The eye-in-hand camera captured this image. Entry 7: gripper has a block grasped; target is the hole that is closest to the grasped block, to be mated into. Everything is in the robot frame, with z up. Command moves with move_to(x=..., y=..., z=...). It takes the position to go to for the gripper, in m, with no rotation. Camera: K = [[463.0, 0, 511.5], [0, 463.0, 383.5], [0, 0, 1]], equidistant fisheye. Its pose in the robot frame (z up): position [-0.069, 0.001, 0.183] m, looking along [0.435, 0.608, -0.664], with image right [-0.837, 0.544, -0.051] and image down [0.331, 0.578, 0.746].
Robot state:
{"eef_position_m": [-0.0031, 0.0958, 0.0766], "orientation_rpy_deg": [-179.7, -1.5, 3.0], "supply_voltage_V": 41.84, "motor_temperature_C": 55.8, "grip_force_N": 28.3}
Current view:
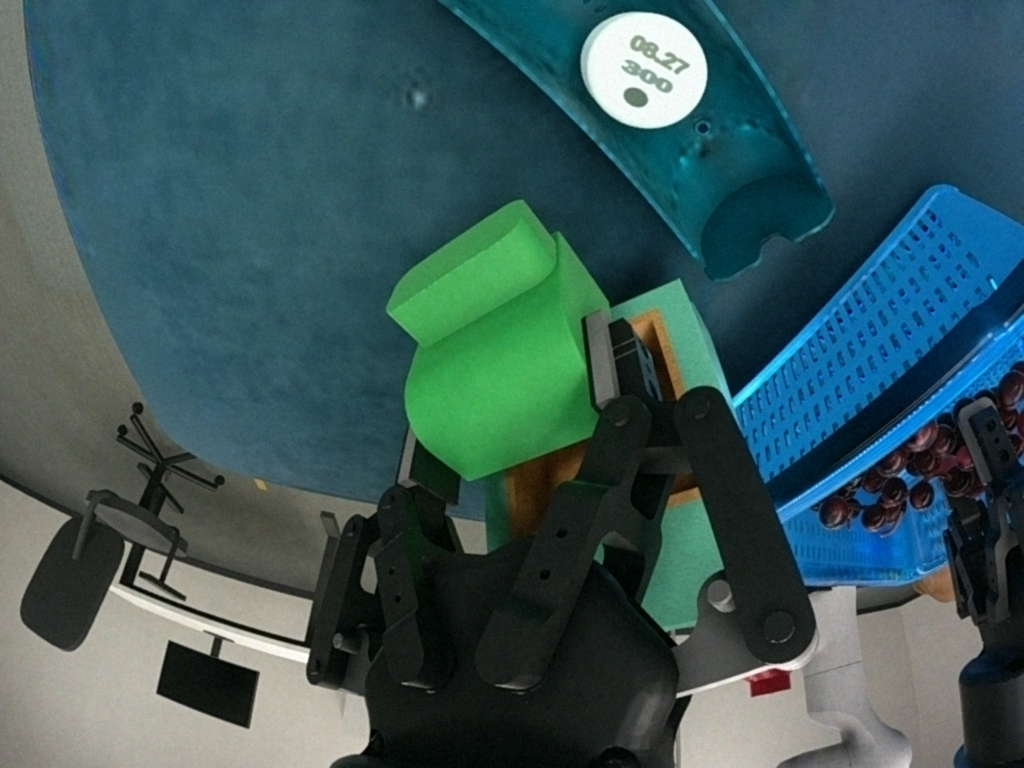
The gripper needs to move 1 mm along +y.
move_to(x=-0.0031, y=0.0968, z=0.0766)
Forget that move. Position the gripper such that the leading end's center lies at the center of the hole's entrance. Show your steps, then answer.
Now at [-0.0031, 0.0958, 0.0766]
Move by [-0.0110, 0.0152, 0.0121]
x: -0.0031 - 0.0110 = -0.0141
y: 0.0958 + 0.0152 = 0.1110
z: 0.0766 + 0.0121 = 0.0887
=> move_to(x=-0.0141, y=0.1110, z=0.0887)
